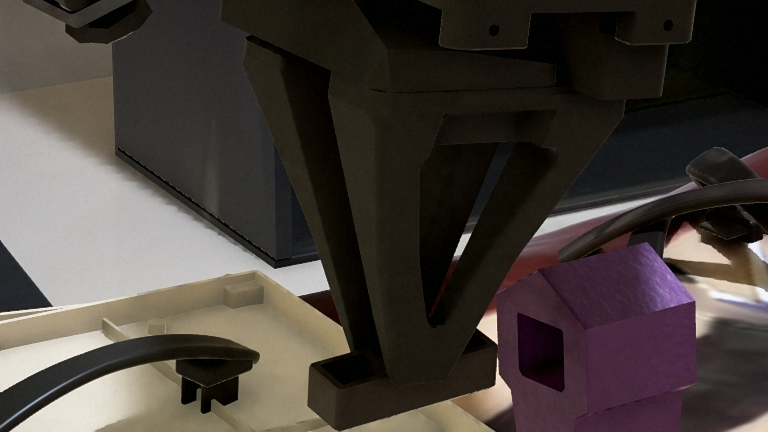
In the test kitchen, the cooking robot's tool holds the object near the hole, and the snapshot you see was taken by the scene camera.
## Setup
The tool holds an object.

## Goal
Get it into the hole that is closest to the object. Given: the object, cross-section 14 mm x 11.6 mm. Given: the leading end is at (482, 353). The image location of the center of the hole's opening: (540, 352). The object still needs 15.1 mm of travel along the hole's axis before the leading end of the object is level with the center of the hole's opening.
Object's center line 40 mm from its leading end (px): (336, 395)
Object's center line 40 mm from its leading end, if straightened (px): (337, 391)
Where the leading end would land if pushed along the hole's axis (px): (534, 339)
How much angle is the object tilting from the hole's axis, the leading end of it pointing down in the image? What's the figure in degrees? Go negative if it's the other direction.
-1
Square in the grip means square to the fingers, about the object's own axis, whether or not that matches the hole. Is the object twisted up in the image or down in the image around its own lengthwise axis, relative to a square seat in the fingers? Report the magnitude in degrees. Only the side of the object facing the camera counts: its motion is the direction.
Down, 8°
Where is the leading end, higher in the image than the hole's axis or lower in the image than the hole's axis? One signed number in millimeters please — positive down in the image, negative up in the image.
-3
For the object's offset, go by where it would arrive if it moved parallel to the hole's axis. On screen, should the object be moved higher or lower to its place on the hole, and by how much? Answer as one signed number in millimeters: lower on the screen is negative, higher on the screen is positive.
-3 mm
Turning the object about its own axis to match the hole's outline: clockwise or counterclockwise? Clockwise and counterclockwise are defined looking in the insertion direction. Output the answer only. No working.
Counterclockwise
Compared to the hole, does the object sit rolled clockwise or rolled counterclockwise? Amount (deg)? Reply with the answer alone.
Clockwise, 12°
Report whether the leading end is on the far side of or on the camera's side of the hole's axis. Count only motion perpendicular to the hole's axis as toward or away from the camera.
Far side
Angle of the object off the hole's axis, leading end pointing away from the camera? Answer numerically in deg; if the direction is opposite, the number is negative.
-1
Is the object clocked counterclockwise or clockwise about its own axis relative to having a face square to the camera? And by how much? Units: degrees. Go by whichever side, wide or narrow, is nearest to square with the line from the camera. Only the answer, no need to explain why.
Clockwise, 35°
